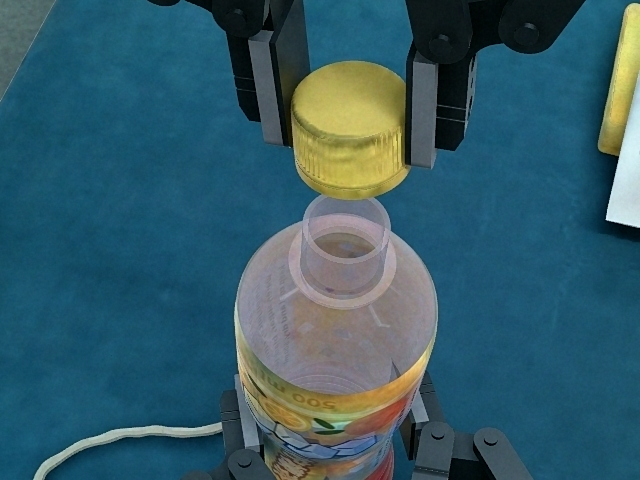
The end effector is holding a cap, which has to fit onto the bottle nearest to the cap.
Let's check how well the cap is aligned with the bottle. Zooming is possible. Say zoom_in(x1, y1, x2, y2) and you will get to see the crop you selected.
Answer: zoom_in(180, 40, 460, 320)
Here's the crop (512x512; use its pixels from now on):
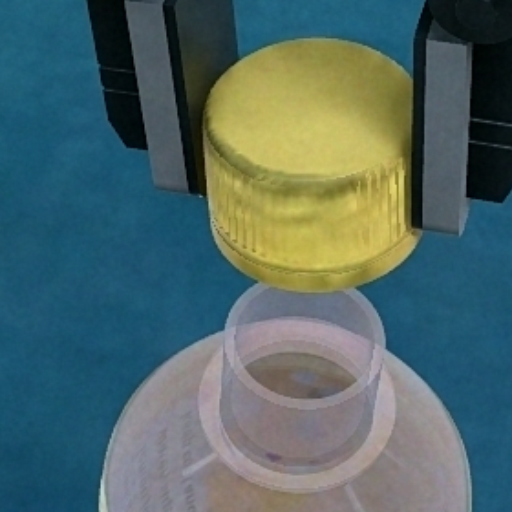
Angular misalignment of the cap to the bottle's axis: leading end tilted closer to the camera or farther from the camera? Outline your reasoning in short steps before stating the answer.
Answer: Leading end at (318, 212)
20 mm back along its center line: (312, 107)
If it were straight, that would be at (329, 125)
The difference has a component of 17.2 px farther from the camera
At about 5.94 px/mm, that's 17.2 / 5.94 = 2.9 mm
Its top leans asin(2.9 / 20) = 8° that way, so its leading end points closer to the camera
=> closer
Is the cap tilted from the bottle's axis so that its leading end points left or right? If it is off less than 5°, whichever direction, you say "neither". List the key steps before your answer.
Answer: Leading end at (318, 212)
20 mm back along its center line: (312, 107)
If it were straight, that would be at (329, 125)
The difference has a component of 19.7 px left
At about 7.5 px/mm, that's 19.7 / 7.5 = 2.6 mm
Its top leans asin(2.6 / 20) = 7° that way, so its leading end points right
=> right
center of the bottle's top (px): (304, 338)
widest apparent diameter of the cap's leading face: 215 px
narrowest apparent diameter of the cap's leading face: 154 px
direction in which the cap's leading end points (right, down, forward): [0.06, 0.64, 0.76]
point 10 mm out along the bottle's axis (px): (309, 304)
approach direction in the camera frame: [-0.05, 0.51, 0.86]
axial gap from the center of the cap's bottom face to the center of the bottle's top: 33.7 mm
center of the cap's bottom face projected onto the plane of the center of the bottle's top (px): (301, 337)
